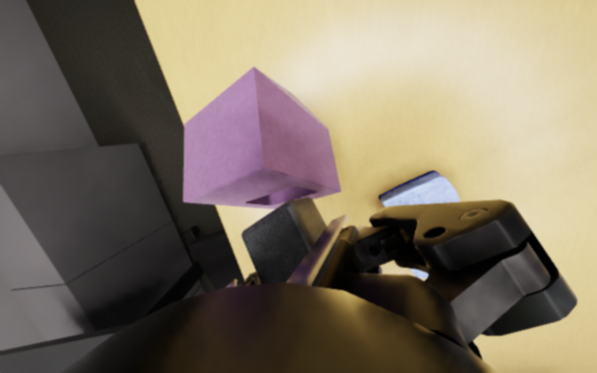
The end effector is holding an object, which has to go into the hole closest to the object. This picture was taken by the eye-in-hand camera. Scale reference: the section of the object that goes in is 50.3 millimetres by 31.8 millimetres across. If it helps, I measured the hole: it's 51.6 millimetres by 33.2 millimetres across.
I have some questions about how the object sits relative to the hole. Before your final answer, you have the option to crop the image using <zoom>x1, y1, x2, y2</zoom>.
<zoom>210, 120, 370, 280</zoom>
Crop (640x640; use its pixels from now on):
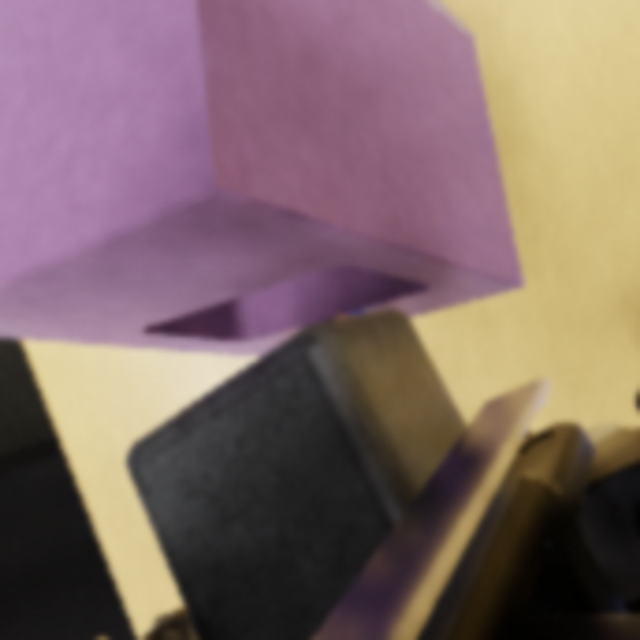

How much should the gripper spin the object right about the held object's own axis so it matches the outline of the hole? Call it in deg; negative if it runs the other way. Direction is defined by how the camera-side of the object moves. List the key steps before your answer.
Across its leading end, its midline runs from (175, 428) to (360, 308)
Matched to the hole, that would run from (175, 427) to (360, 308)
So it's rolled about 0°
Final answer: 0

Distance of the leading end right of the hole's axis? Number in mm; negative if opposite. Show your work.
Leading end at (260, 372), hole at (285, 309)
Gap along the axis ≈ 13.8 mm
Pushed straight in, it lands at (252, 297)
Its miss has a component of 31.7 px left
Scale that way ≈ 5.28 px/mm
Offset = 31.7 / 5.28 = 6.0 mm
Final answer: -6.0

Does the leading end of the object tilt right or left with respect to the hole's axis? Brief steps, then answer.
Leading end at (260, 372)
30 mm back along its center line: (336, 531)
If it were straight, that would be at (280, 551)
The difference has a component of 58.8 px right
At about 5.96 px/mm, that's 58.8 / 5.96 = 9.9 mm
Its tail end leans asin(9.9 / 30) = 19° that way, so its leading end points left
Final answer: Left

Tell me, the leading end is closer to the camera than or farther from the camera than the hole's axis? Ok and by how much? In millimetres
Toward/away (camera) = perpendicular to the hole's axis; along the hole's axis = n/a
Can't tell exactly from this view: somewhere between 25.0 mm closer and 11.0 mm closer. I'd look again from closer, or from another side.
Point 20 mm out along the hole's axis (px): (298, 411)
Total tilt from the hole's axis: 19°
